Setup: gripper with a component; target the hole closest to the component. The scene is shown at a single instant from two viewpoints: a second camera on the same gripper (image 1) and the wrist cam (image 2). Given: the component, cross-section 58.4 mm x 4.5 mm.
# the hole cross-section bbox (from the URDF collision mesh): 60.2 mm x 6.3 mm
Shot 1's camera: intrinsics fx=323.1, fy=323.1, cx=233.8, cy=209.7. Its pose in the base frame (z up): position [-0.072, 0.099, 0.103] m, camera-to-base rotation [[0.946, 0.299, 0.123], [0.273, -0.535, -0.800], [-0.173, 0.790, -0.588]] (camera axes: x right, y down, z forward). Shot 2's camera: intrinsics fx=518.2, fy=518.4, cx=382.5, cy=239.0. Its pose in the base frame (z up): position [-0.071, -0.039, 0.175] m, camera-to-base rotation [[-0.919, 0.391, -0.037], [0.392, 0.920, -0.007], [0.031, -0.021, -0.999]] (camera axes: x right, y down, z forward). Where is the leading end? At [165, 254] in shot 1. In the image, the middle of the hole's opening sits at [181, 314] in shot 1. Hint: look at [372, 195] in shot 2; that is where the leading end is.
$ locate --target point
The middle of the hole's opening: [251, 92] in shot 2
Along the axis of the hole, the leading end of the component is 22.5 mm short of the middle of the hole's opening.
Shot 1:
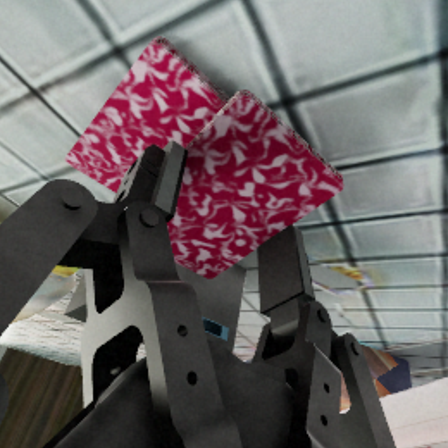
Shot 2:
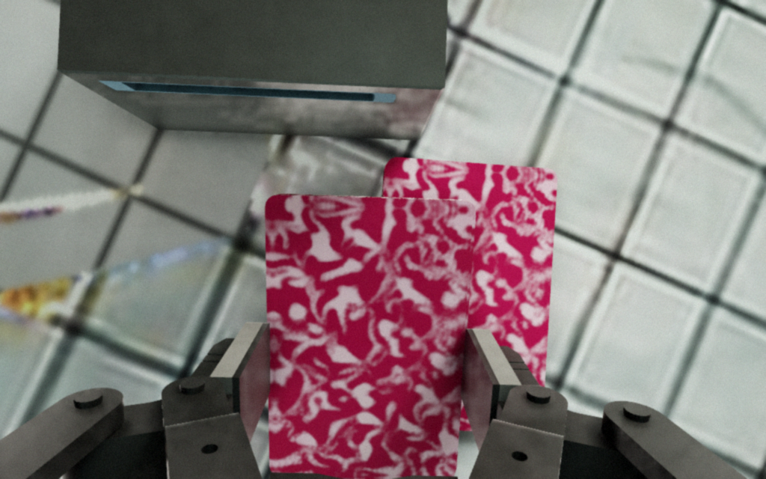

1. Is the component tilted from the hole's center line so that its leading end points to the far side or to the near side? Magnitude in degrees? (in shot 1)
Near side, 9 degrees
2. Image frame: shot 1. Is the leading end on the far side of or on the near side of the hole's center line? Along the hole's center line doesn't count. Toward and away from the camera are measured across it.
Near side
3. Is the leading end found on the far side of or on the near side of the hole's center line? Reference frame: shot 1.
Near side
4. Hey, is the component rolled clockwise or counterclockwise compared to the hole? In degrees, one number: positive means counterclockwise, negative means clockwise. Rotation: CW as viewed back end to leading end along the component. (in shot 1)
0
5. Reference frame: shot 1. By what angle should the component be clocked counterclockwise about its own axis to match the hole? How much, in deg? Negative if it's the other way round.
0
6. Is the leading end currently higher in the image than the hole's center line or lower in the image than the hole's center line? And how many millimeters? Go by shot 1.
Higher, 32.6 mm
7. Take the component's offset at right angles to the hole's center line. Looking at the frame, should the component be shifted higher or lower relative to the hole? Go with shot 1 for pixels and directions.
Lower
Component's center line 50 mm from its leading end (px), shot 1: [231, 199]
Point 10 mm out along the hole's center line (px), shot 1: [191, 311]
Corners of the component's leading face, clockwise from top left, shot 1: [117, 225], [209, 273], [208, 279], [114, 232]
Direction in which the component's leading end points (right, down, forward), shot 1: [-0.67, 0.54, 0.51]
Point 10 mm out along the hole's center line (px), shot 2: [250, 132]
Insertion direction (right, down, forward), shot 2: [0.04, -1.00, 0.02]
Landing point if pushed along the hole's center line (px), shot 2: [374, 115]
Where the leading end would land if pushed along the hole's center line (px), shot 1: [144, 264]
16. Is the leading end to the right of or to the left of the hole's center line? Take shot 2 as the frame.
Right
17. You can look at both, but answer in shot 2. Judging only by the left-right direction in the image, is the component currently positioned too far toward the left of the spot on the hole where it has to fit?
No
